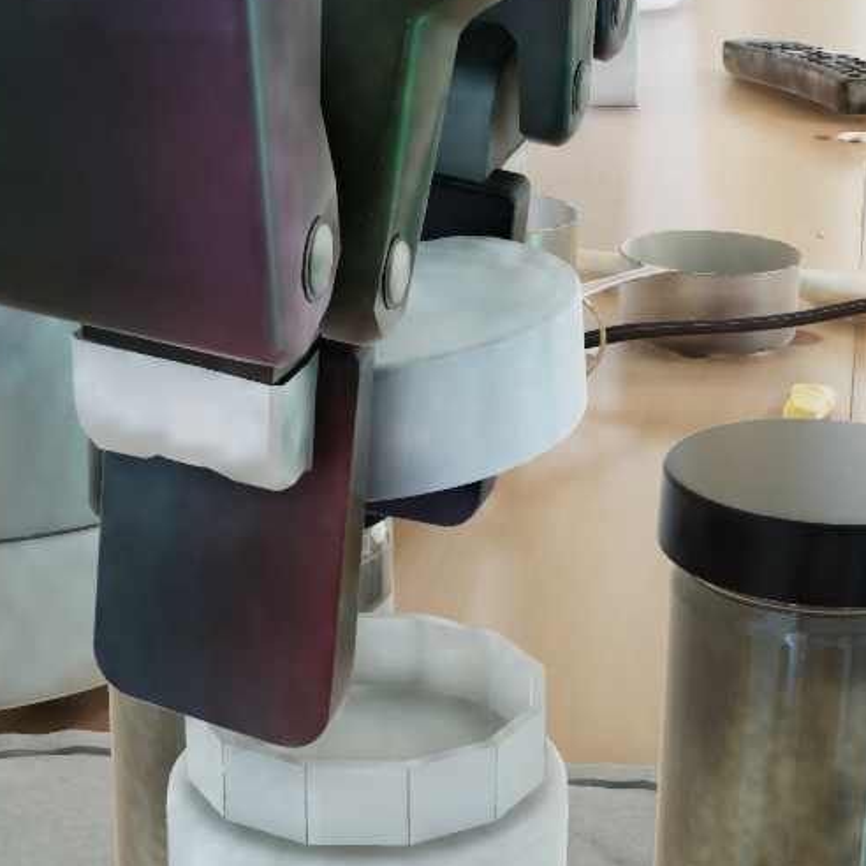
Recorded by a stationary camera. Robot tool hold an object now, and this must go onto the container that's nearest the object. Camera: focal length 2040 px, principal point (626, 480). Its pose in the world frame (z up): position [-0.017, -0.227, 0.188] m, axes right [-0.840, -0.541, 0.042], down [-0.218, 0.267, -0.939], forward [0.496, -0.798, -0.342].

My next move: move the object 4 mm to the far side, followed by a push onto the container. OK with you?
No. Tilt the object's rear end 5 deg right and 2 deg to the far side, pivoting on its bottom. Then make that move, and guide it straight on.
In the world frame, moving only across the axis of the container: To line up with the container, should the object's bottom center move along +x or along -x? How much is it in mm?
+x, 2 mm
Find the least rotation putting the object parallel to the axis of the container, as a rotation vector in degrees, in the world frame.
[5, -2, 0]
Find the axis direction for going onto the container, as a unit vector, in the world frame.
[0.00, 0.00, -1.00]
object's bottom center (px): (364, 415)
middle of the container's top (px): (369, 683)
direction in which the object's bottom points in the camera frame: [0.04, 0.92, 0.39]
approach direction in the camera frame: [-0.04, 0.94, 0.34]
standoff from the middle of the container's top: 29 mm
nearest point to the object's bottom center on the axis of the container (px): (369, 403)
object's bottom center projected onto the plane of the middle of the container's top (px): (364, 699)
